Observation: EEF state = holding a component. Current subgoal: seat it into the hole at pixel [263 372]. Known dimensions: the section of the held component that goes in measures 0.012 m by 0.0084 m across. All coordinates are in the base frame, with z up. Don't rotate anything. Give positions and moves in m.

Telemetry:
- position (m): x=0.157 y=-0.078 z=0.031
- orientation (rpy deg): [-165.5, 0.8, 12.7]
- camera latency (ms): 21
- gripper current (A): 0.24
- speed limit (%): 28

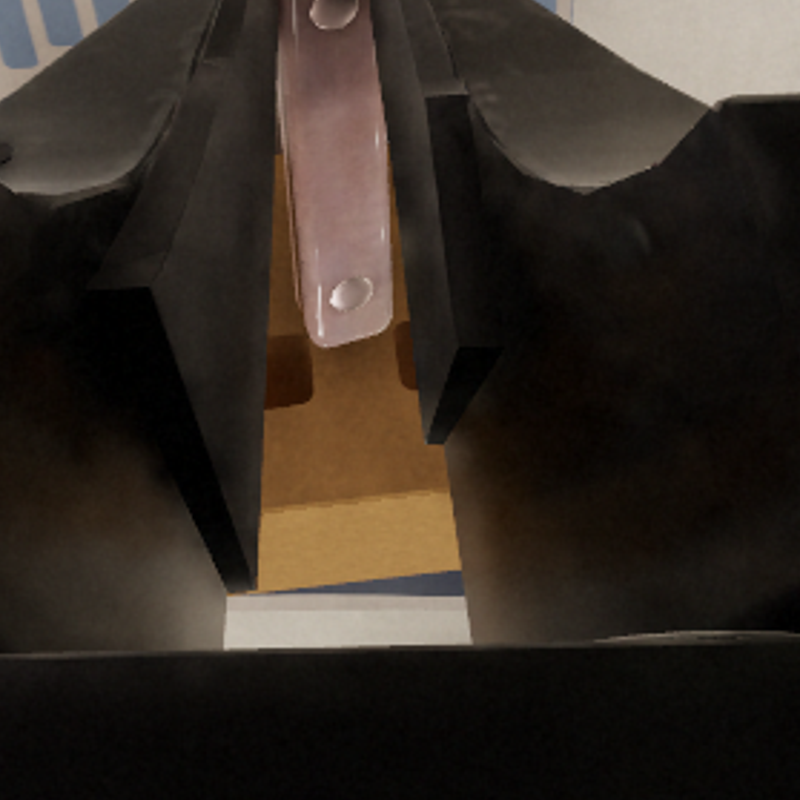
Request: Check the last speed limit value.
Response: 28%
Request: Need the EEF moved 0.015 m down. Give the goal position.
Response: x=0.157 y=-0.078 z=0.016
